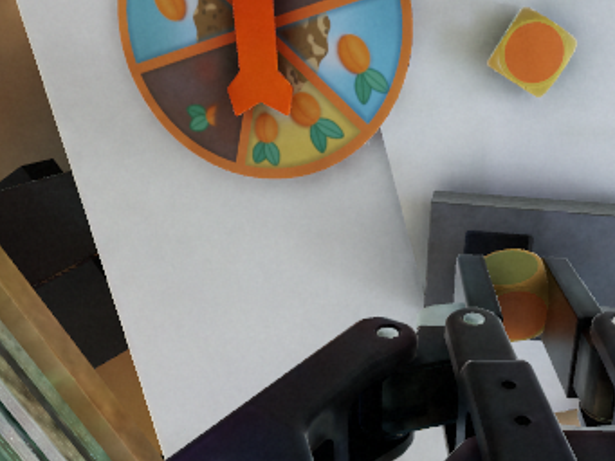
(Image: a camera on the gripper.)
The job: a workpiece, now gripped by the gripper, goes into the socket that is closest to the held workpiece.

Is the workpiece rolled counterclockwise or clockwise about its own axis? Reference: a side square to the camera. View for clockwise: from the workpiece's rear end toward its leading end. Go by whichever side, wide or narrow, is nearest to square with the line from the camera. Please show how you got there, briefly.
Across its leading end, its midline runs from (474, 280) to (539, 270)
Square to the camera, that would run from (474, 283) to (538, 267)
So it's rolled about 6° clockwise
Answer: clockwise
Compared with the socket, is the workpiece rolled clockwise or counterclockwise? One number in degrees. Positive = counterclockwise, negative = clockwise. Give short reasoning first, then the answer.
Across its leading end, its midline runs from (474, 280) to (539, 270)
Matched to the socket, that would run from (474, 274) to (538, 276)
So it's rolled about 13° counterclockwise
Answer: 13
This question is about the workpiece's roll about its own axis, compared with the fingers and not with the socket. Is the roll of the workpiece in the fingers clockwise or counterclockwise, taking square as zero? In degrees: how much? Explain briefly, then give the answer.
Across its leading end, its midline runs from (474, 280) to (539, 270)
Square in the fingers, that would run from (474, 274) to (538, 276)
So it's rolled about 13° counterclockwise
Answer: counterclockwise, 13°
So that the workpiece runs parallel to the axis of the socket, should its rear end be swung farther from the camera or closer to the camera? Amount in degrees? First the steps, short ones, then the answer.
Leading end at (506, 275)
10 mm back along its center line: (511, 295)
If it were straight, that would be at (508, 288)
The difference has a component of 8.3 px farther from the camera
At about 3.31 px/mm, that's 8.3 / 3.31 = 2.5 mm
Its rear end leans asin(2.5 / 10) = 14° that way, so its leading end points closer to the camera
Answer: closer, 14°
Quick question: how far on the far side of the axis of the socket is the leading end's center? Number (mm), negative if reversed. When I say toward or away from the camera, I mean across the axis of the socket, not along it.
-0.9
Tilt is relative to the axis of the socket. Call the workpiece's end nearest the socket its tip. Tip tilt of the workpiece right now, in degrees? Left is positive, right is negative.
+4°
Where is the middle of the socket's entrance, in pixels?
(496, 264)
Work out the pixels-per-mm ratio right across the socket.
3.2
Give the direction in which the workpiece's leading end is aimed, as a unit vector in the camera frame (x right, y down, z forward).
[0.00, -0.52, 0.86]
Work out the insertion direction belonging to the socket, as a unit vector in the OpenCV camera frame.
[0.11, -0.30, 0.95]
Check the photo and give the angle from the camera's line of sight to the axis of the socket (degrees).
19°
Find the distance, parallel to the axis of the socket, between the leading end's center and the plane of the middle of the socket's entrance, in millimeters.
13.5 mm
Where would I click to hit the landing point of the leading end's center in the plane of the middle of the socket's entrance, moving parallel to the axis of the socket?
(504, 260)
